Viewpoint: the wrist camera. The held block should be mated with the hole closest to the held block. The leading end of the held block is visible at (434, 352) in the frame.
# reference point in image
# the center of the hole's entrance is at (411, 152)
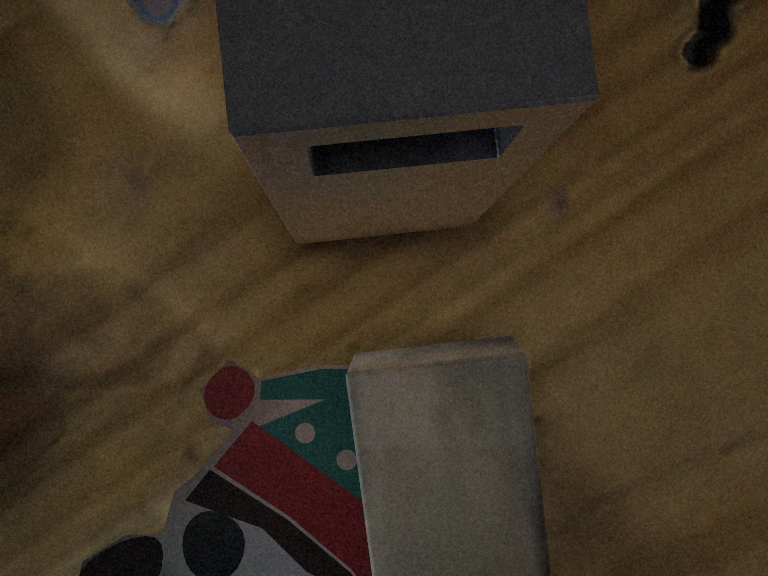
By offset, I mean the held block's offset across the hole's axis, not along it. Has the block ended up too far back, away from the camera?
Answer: Yes

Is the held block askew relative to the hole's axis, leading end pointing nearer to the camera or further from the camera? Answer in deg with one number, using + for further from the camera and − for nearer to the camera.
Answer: -9

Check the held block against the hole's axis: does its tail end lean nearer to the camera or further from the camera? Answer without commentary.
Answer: further

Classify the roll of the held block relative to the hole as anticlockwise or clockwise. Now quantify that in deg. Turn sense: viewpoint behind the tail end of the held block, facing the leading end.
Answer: 6° anticlockwise

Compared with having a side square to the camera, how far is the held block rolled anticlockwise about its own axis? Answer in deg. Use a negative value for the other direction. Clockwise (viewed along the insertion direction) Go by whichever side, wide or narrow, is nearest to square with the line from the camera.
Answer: 0

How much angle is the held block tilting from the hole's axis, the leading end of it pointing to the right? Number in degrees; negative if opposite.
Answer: 0

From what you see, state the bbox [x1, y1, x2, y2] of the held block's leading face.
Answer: [344, 334, 527, 373]

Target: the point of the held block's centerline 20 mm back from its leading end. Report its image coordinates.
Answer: (450, 486)

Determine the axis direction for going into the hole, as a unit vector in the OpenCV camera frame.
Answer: [-0.11, -0.99, 0.07]

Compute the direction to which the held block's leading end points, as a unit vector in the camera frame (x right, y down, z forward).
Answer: [-0.13, -0.99, -0.10]

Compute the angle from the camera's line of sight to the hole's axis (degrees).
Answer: 76

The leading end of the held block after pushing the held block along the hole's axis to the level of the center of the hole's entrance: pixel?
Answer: (413, 176)

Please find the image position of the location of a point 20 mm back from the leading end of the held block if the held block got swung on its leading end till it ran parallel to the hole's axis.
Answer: (450, 493)
